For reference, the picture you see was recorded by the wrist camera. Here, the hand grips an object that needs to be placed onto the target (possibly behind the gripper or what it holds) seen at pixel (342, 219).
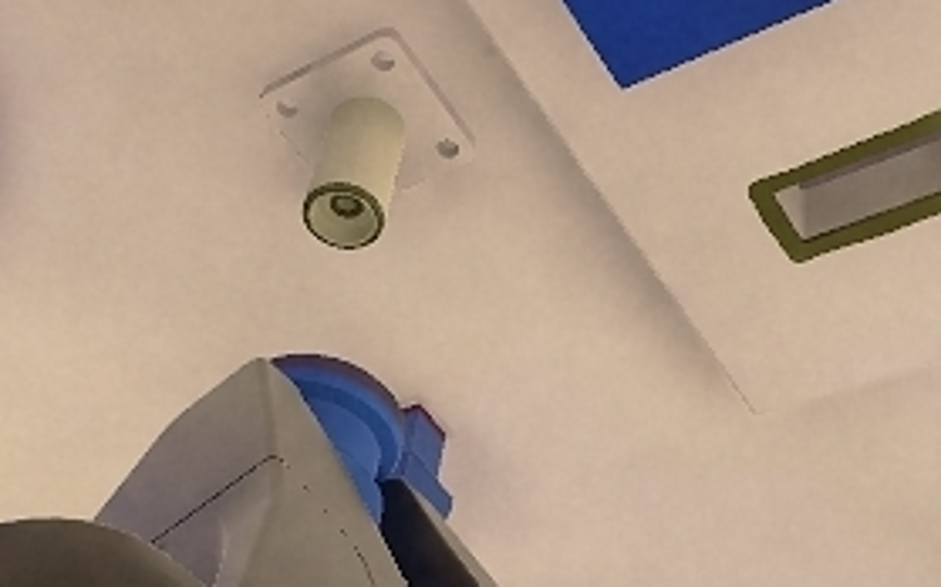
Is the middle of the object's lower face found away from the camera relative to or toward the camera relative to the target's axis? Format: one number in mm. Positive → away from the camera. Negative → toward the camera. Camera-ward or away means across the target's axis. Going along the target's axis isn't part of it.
-6.9
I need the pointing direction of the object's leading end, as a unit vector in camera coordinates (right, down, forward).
[0.19, -0.70, 0.68]
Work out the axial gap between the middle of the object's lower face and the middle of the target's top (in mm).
31.8 mm
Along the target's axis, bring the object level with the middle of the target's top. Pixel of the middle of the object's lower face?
(381, 173)
